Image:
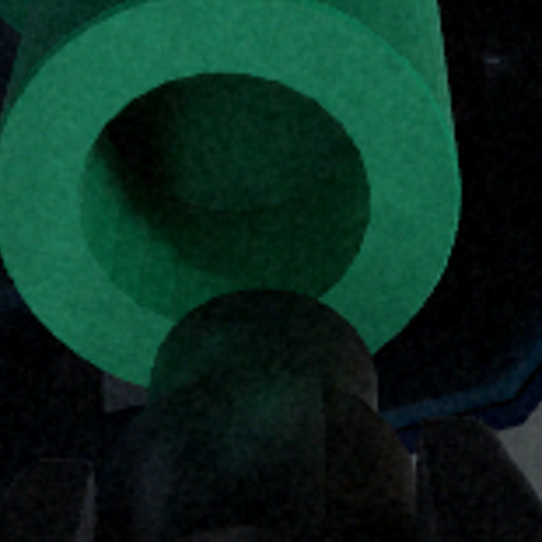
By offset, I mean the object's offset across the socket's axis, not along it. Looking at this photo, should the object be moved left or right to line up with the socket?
It should be moved left.

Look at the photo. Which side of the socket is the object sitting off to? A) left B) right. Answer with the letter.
B

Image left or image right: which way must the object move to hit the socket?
Image left

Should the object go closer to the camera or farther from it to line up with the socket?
Closer

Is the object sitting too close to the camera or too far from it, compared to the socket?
Too far
